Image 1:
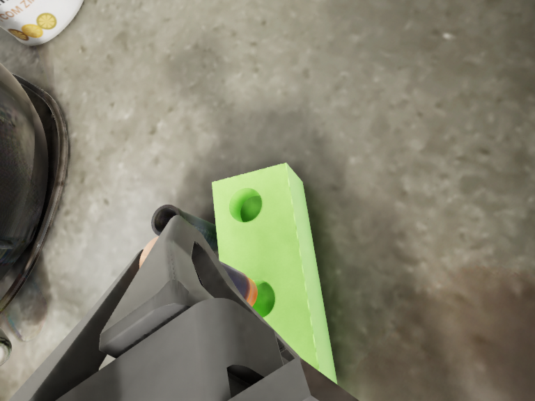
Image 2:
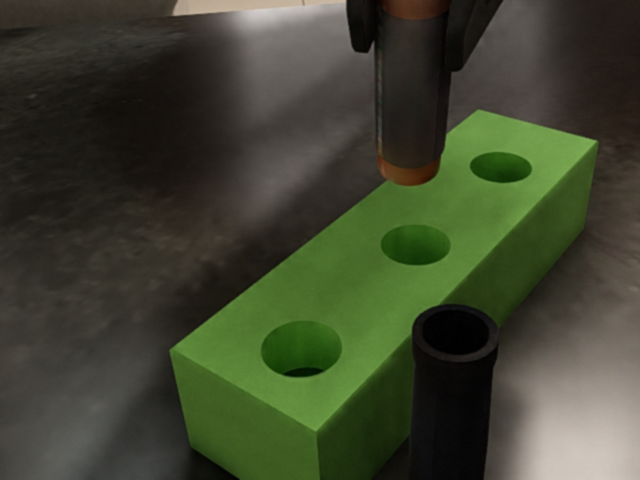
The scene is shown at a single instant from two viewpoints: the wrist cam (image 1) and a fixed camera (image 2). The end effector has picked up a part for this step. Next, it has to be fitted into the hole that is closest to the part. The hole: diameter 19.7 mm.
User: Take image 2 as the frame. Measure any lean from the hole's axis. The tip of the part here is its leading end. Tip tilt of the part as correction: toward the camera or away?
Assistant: As correction, the tip should be tilted 14.7° toward the camera.
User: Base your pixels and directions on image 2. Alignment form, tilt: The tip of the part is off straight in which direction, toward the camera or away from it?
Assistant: The tip is off straight by 14.7° away from the camera.
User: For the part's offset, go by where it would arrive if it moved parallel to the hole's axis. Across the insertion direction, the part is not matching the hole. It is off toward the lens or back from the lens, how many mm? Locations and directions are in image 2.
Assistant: Back from the lens, 1 mm.
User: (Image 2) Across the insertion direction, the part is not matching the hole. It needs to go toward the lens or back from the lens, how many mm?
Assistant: Toward the lens, 1 mm.
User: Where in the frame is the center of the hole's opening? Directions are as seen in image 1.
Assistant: (256, 298)
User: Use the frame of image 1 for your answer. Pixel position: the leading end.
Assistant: (242, 295)
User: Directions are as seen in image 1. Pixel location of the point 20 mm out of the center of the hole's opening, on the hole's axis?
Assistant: (241, 297)
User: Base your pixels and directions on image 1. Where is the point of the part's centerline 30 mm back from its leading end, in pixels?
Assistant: (203, 277)
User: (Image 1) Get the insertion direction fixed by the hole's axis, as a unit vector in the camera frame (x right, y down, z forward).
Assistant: [0.33, 0.26, 0.91]
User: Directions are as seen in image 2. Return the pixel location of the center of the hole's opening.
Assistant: (415, 244)
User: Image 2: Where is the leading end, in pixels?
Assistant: (408, 165)
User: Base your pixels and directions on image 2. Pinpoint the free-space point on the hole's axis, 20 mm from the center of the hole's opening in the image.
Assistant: (417, 183)
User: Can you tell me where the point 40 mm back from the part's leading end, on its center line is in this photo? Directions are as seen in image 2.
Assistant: (414, 39)
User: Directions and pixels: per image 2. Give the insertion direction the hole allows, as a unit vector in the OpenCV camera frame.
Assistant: [0.05, 0.81, 0.58]
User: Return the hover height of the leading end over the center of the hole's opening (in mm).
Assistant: 25 mm
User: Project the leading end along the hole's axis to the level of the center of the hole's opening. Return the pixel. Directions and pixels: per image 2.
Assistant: (407, 241)
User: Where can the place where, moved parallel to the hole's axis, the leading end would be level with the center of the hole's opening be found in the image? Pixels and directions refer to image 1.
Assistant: (261, 297)
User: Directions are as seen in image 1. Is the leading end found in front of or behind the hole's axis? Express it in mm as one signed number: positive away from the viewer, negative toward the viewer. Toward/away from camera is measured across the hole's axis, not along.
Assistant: -2
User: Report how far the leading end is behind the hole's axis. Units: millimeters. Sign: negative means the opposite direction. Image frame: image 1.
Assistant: -2
